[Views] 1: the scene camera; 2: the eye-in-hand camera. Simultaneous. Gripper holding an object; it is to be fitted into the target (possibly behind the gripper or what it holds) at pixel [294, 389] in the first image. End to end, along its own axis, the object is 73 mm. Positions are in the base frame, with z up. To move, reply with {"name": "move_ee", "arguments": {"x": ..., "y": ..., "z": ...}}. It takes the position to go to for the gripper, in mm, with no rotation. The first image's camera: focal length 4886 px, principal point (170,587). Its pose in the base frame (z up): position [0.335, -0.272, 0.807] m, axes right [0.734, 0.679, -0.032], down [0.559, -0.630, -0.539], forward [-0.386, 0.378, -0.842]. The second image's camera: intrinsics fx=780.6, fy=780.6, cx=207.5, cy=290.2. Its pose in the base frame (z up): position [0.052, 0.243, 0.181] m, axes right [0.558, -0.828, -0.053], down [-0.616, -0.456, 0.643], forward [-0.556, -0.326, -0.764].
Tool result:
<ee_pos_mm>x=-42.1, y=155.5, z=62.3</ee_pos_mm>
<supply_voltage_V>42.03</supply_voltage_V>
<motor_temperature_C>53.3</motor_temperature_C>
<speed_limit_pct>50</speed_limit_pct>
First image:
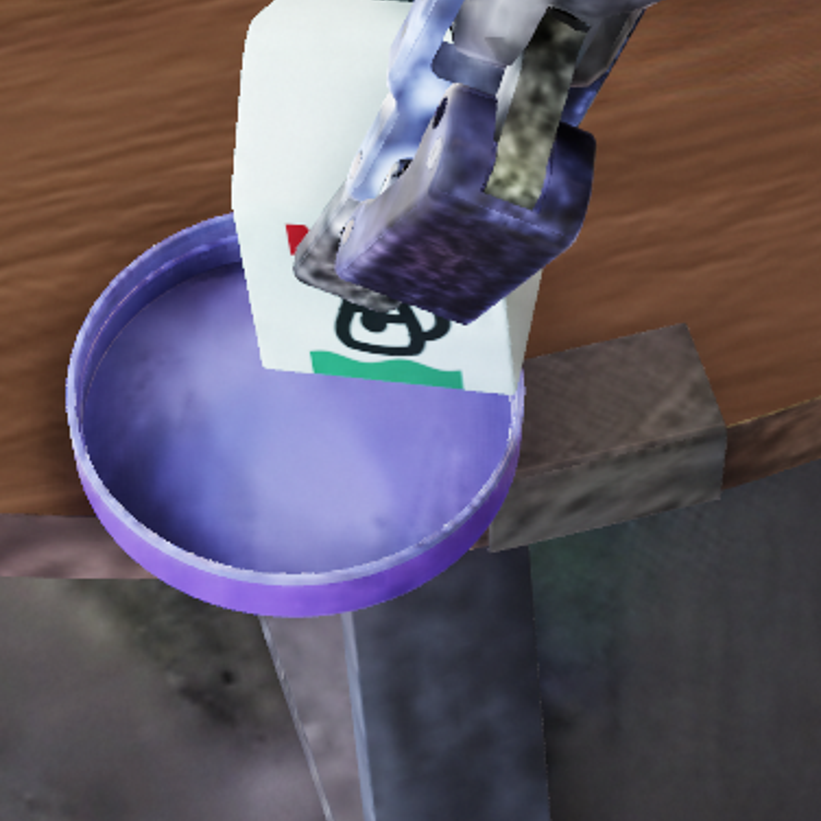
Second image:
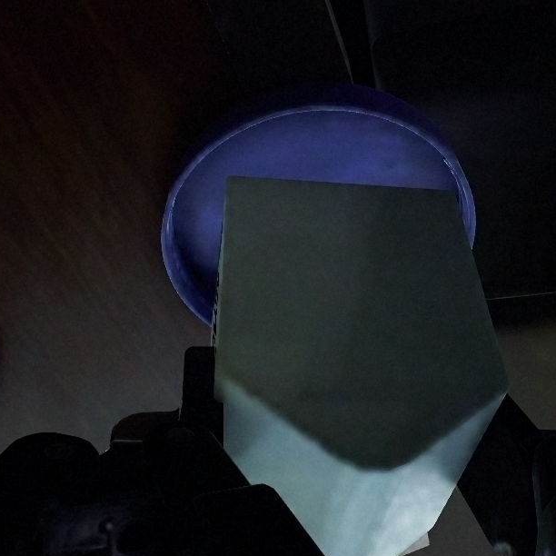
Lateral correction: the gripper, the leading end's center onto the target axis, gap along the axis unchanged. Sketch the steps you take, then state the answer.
Now at x=-42.1, y=155.5, z=62.3
Move by x=-18.1, y=-15.3, z=0.0
x: -42.1 - 18.1 = -60.2
y: 155.5 - 15.3 = 140.2
z: 62.3 + 0.0 = 62.3
So: {"name": "move_ee", "arguments": {"x": -60.2, "y": 140.2, "z": 62.3}}
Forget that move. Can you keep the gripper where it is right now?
{"name": "move_ee", "arguments": {"x": -42.1, "y": 155.5, "z": 62.3}}
